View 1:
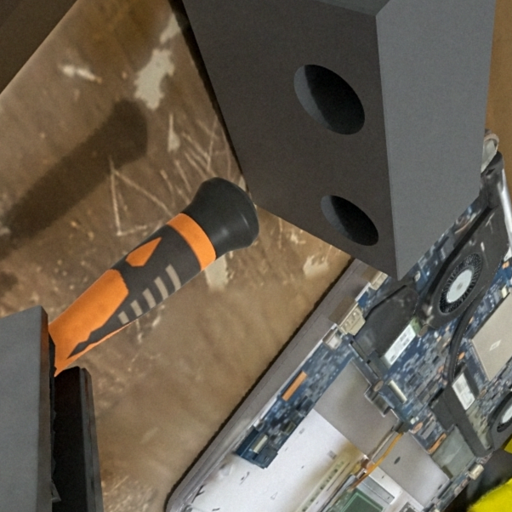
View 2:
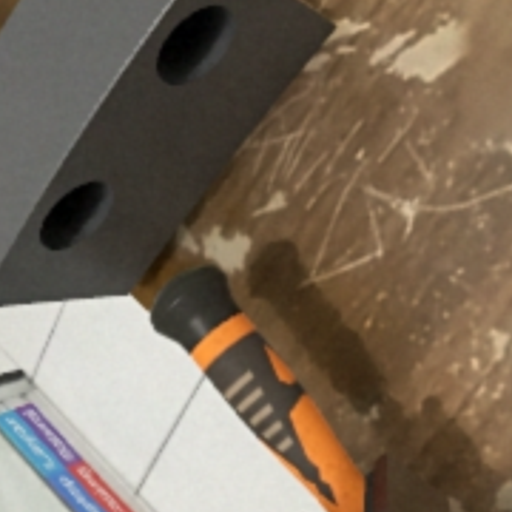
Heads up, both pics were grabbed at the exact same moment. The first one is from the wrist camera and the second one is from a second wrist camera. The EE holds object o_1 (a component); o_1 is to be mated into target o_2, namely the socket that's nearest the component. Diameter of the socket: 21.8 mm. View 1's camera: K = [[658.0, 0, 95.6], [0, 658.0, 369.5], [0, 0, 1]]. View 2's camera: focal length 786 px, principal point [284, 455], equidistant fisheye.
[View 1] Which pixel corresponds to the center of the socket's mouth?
[328, 100]

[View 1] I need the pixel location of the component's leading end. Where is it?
[245, 199]

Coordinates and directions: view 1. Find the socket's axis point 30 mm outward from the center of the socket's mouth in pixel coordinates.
[247, 186]

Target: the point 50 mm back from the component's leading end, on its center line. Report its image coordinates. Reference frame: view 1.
[93, 317]

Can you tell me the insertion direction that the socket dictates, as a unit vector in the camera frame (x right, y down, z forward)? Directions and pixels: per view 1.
[0.69, -0.73, 0.03]

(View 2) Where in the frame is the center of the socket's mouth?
[77, 216]

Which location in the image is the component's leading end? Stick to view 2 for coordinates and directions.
[173, 280]

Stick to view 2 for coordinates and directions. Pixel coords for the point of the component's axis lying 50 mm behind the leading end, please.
[312, 453]

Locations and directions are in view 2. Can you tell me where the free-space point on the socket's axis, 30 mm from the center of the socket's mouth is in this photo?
[152, 299]

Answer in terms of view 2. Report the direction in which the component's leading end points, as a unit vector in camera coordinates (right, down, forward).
[-0.62, -0.78, 0.01]

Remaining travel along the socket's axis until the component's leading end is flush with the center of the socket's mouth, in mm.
30.2 mm

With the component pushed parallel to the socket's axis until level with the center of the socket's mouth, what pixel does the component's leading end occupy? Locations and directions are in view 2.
[96, 197]

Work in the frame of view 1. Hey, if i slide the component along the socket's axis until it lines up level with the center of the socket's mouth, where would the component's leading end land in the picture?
[324, 115]

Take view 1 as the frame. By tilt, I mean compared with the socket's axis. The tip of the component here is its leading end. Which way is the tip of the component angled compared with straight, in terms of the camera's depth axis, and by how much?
Away from the camera, 2°

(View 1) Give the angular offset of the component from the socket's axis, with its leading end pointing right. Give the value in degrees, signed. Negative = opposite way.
+9

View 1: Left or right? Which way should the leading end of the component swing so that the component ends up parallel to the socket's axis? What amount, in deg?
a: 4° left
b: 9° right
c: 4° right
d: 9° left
d

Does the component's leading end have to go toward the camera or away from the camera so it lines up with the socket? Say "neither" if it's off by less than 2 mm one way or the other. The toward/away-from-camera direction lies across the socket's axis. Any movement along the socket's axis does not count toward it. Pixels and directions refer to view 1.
Toward

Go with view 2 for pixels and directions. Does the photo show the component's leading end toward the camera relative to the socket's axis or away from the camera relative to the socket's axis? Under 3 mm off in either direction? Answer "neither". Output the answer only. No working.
neither

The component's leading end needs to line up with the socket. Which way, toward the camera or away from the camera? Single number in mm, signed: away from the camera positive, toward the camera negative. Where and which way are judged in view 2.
+0.7
